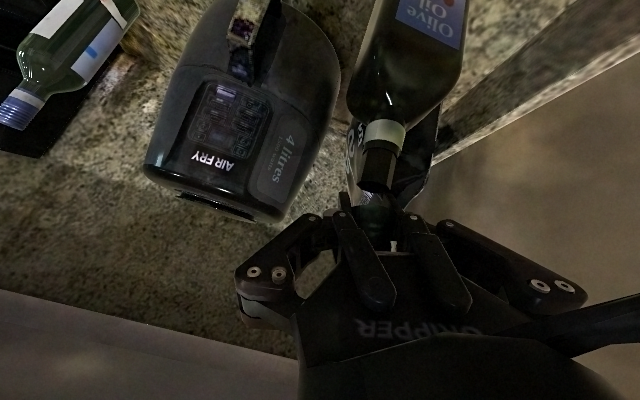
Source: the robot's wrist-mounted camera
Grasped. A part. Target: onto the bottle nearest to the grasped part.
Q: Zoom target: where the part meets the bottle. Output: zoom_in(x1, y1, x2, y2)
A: zoom_in(340, 170, 440, 270)
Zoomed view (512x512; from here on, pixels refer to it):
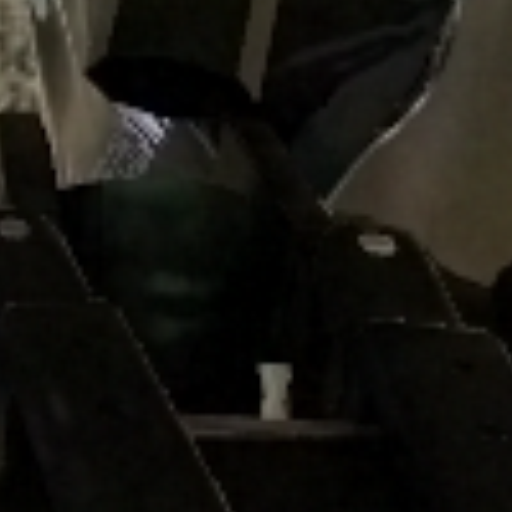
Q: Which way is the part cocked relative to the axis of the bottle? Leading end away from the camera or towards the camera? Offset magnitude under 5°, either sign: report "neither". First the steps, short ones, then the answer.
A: If it were straight, the part would be seen about 74° from end-on
It's seen about 74° from end-on
Its back end leans 74 - 74 = 0°
=> neither
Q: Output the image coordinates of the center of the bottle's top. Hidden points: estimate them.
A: [167, 88]
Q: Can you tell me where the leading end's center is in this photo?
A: [141, 209]
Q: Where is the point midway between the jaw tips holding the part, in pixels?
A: [122, 170]
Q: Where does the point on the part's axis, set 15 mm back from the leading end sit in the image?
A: [144, 310]
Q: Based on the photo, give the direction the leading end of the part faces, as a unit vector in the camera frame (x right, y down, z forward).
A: [0.05, -0.95, 0.32]
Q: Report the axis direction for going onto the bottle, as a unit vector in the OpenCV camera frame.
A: [0.27, -0.92, 0.27]
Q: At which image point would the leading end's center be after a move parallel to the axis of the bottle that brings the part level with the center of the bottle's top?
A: [166, 97]
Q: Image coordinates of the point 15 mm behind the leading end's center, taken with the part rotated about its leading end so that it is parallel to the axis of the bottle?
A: [119, 307]
